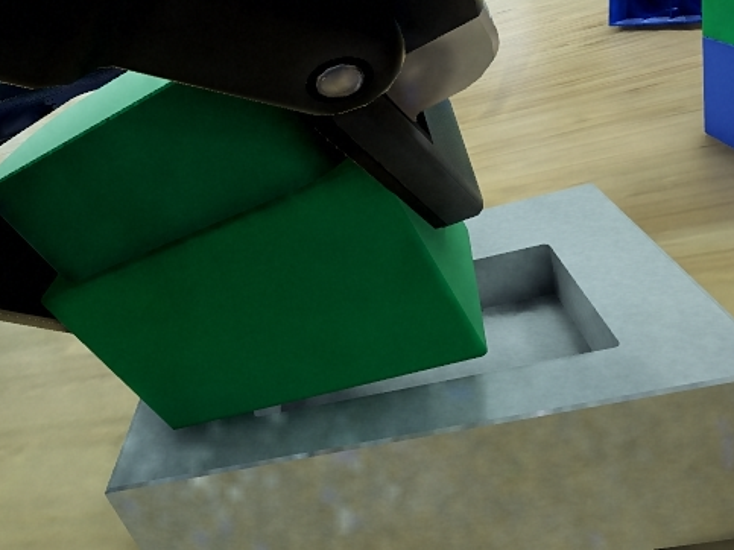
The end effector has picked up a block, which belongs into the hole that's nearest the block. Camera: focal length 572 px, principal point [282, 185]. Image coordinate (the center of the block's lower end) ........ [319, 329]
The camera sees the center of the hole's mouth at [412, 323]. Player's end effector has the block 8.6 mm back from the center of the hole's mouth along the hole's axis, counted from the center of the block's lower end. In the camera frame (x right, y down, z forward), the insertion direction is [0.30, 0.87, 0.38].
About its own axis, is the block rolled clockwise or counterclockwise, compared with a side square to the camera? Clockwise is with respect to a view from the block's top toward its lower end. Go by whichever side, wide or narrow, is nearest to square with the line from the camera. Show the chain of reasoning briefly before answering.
Across its lower end, its midline runs from [194, 366] to [477, 283]
Square to the camera, that would run from [189, 434] to [442, 230]
So it's rolled about 33° clockwise
=> clockwise
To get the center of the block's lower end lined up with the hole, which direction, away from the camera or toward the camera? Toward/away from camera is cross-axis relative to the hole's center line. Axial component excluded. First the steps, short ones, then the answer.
Lower end at [319, 329], hole at [412, 323]
Gap along the axis ≈ 8.6 mm
Pushed straight in, it lands at [331, 363]
Its miss has a component of 15.3 px toward the camera
Scale that way ≈ 3.3 px/mm
Offset = 15.3 / 3.3 = 4.6 mm
=> away
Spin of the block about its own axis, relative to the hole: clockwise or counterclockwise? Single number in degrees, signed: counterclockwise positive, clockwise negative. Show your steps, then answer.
Across its lower end, its midline runs from [194, 366] to [477, 283]
Matched to the hole, that would run from [188, 386] to [471, 263]
So it's rolled about 10° clockwise
=> -10
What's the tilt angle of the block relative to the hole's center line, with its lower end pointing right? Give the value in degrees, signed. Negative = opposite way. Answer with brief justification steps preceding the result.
Lower end at [319, 329]
50 mm back along its center line: [163, 126]
If it were straight, that would be at [232, 89]
The difference has a component of 75.4 px left
At about 6.2 px/mm, that's 75.4 / 6.2 = 12.2 mm
Its top leans asin(12.2 / 50) = 14° that way, so its lower end points right
=> +14
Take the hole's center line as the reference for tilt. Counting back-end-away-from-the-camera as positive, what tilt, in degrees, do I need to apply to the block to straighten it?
3 degrees
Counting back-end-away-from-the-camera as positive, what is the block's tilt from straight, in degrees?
-3 degrees
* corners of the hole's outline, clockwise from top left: [267, 307], [548, 242], [622, 346], [253, 417]
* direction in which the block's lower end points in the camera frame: [0.52, 0.75, 0.41]
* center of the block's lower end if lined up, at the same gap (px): [403, 289]
